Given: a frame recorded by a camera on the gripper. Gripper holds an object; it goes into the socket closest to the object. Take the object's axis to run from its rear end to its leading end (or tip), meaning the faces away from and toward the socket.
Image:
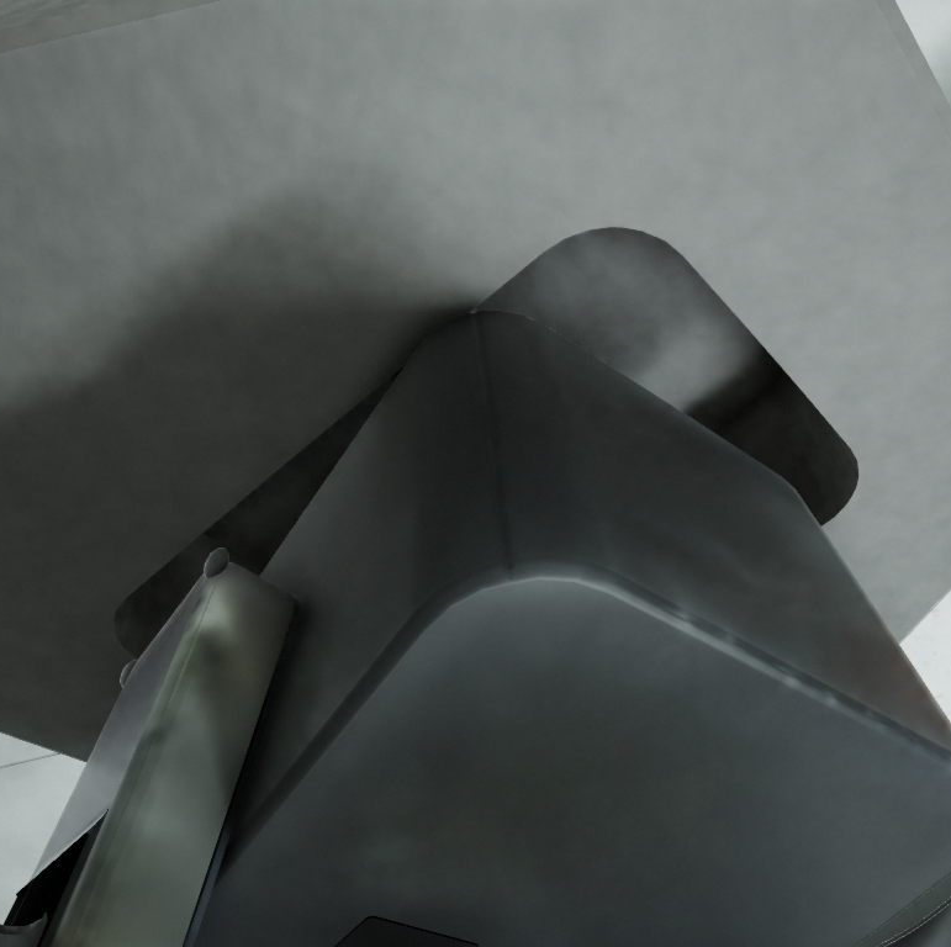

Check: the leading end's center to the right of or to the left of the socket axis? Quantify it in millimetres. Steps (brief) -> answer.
Leading end at (456, 654), socket at (482, 561)
Gap along the axis ≈ 8.5 mm
Pushed straight in, it lands at (451, 596)
Its miss has a component of 34.0 px left
Scale that way ≈ 8.49 px/mm
Offset = 34.0 / 8.49 = 4.0 mm
Final answer: Left, 4.0 mm

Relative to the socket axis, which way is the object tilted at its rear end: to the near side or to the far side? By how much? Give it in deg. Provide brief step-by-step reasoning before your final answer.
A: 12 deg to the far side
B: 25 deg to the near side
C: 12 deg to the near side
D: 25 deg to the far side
If it were straight, the object would be seen about 54° from end-on
It's seen about 42° from end-on
Its rear end leans 54 - 42 = 12° to the near side, so its leading end points to the far side
Final answer: C

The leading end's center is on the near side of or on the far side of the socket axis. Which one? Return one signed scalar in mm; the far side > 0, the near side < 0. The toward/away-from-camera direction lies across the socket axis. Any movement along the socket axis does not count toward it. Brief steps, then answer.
Leading end at (456, 654), socket at (482, 561)
Gap along the axis ≈ 8.5 mm
Pushed straight in, it lands at (451, 596)
Its miss has a component of 31.4 px to the far side
Scale that way ≈ 5.54 px/mm
Offset = 31.4 / 5.54 = 5.7 mm
Final answer: 5.7

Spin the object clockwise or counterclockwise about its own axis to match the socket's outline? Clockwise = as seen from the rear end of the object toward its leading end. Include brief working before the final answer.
Across its leading end, its midline runs from (263, 566) to (618, 728)
Matched to the socket, that would run from (292, 533) to (590, 752)
So it's rolled about 12° counterclockwise
Final answer: Clockwise

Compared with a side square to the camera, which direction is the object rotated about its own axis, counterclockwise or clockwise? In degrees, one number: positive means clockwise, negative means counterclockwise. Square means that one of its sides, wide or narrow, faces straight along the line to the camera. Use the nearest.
36

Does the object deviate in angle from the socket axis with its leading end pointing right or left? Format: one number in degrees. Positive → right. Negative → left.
0

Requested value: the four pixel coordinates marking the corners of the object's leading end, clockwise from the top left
(467, 270), (833, 507), (449, 902), (110, 788)

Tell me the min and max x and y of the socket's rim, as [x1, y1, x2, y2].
[78, 183, 885, 775]

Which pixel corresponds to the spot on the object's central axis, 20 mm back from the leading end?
(464, 796)

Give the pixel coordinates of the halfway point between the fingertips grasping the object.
(480, 731)

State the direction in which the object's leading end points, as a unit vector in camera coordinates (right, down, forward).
[-0.11, -0.51, 0.85]

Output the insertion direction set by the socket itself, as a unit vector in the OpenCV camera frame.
[-0.13, -0.68, 0.73]

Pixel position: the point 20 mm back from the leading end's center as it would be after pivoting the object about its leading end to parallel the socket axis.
(469, 821)
